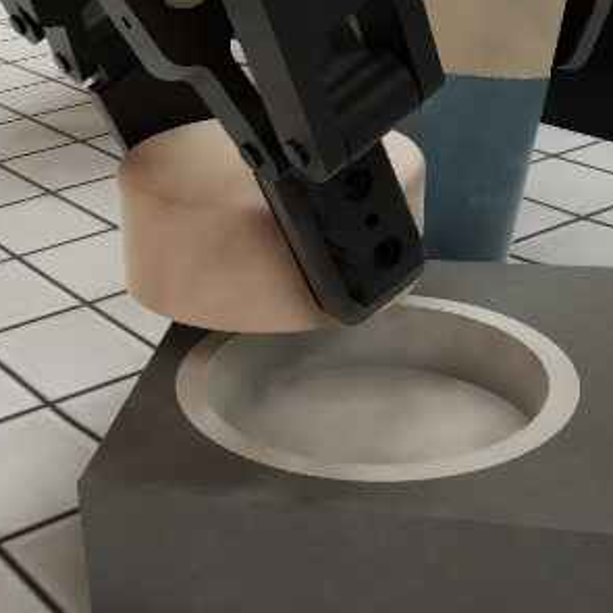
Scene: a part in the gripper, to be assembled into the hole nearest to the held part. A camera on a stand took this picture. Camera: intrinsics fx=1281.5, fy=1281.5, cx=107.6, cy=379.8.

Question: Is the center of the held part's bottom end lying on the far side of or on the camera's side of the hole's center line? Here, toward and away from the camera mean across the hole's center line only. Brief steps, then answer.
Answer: Bottom at (269, 269), hole at (371, 375)
Gap along the axis ≈ 9.9 mm
Pushed straight in, it lands at (271, 311)
Its miss has a component of 65.0 px away from the camera
Scale that way ≈ 2.14 px/mm
Offset = 65.0 / 2.14 = 30.4 mm
So: far side
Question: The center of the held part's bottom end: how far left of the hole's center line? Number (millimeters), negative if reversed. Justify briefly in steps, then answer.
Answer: Bottom at (269, 269), hole at (371, 375)
Gap along the axis ≈ 9.9 mm
Pushed straight in, it lands at (271, 311)
Its miss has a component of 99.5 px left
Scale that way ≈ 4.86 px/mm
Offset = 99.5 / 4.86 = 20.5 mm
So: 20.5
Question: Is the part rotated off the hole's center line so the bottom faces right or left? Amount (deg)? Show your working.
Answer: Bottom at (269, 269)
10 mm back along its center line: (269, 226)
If it were straight, that would be at (268, 226)
The difference has a component of 0.5 px right
At about 4.74 px/mm, that's 0.5 / 4.74 = 0.1 mm
Its upper end leans asin(0.1 / 10) = 1° that way, so its bottom points left
So: 1 degree left
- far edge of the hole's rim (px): (365, 303)
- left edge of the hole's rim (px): (202, 376)
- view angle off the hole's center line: 62 degrees
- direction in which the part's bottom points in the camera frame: [0.08, 0.88, 0.46]
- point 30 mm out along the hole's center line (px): (373, 232)
